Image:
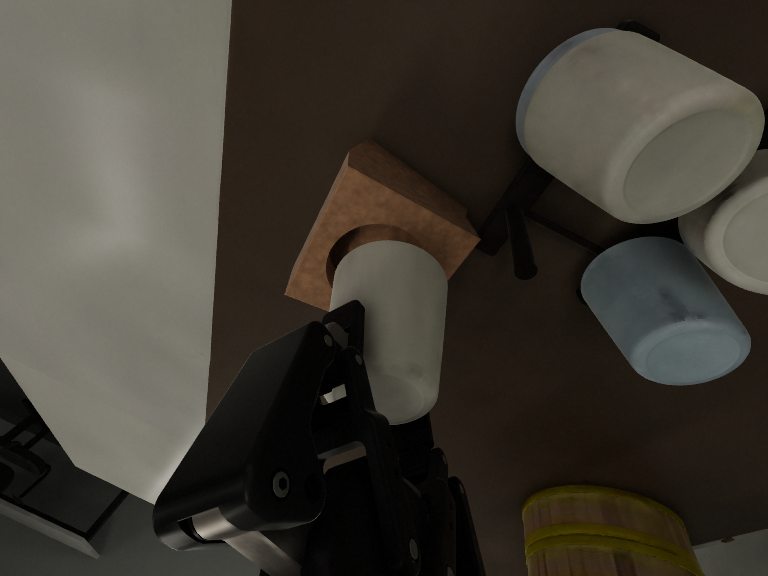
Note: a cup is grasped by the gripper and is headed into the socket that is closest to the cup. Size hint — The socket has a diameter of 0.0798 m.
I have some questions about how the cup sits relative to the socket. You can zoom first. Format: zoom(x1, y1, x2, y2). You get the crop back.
zoom(270, 100, 590, 420)
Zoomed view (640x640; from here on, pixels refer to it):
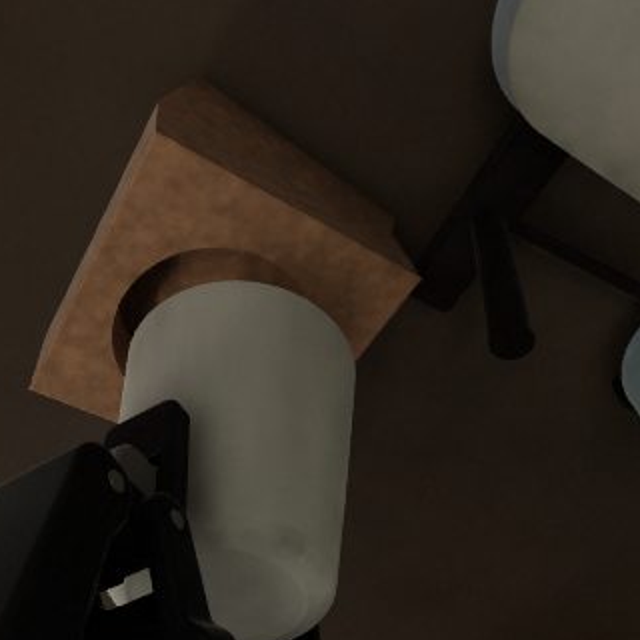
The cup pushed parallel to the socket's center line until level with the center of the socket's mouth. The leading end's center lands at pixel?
(232,317)
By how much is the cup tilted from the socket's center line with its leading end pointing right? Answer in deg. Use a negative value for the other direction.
9.0
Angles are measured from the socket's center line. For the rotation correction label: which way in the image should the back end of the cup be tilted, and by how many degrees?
Right, 9.0°
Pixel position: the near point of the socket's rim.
(202,248)
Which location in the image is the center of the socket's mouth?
(214,341)
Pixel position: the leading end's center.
(240,376)
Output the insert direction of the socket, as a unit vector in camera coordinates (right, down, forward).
[-0.06, -0.57, 0.82]
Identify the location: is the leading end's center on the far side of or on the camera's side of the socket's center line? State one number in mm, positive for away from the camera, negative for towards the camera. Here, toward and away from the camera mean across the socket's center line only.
-10
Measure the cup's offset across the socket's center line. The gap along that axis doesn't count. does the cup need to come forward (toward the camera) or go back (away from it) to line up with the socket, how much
back, 10 mm
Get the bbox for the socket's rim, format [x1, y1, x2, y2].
[112, 247, 314, 420]
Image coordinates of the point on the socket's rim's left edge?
(113,352)
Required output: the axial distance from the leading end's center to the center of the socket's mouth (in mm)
40 mm
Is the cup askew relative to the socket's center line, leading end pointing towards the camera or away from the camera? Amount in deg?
towards, 4.7°
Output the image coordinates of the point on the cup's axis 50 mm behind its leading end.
(227,493)
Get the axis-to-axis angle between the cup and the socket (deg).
10.1°
